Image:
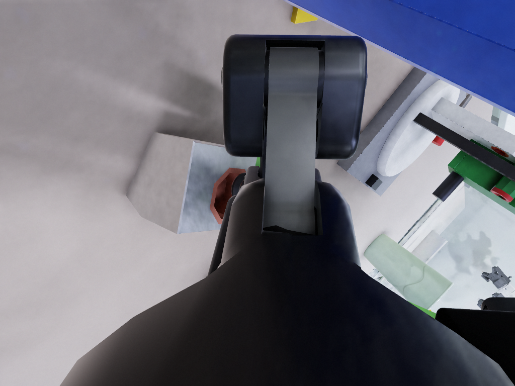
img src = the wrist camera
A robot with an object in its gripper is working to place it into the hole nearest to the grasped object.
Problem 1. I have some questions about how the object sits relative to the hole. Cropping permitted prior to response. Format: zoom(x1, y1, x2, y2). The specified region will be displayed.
zoom(180, 130, 310, 260)
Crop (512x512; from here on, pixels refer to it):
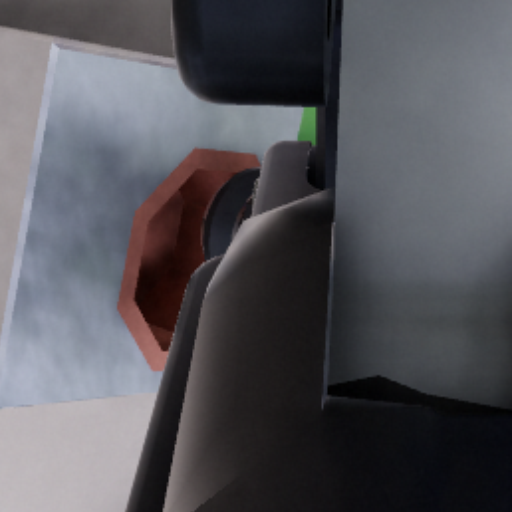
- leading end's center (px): (236, 224)
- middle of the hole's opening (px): (205, 261)
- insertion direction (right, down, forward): [-0.78, -0.24, 0.58]
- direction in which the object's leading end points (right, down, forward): [-0.73, -0.23, 0.64]
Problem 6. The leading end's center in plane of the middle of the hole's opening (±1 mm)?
yes
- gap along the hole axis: 0.6 mm
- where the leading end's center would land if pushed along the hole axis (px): (233, 223)
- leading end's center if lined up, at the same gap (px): (207, 262)
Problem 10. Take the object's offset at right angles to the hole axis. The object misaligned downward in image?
No
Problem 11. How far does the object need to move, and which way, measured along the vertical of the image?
6.2 mm toward the bottom
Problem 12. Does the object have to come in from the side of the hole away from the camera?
Yes
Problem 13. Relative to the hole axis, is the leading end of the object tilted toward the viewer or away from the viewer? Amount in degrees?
away, 4 degrees
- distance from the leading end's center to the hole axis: 7.1 mm
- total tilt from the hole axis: 4 degrees
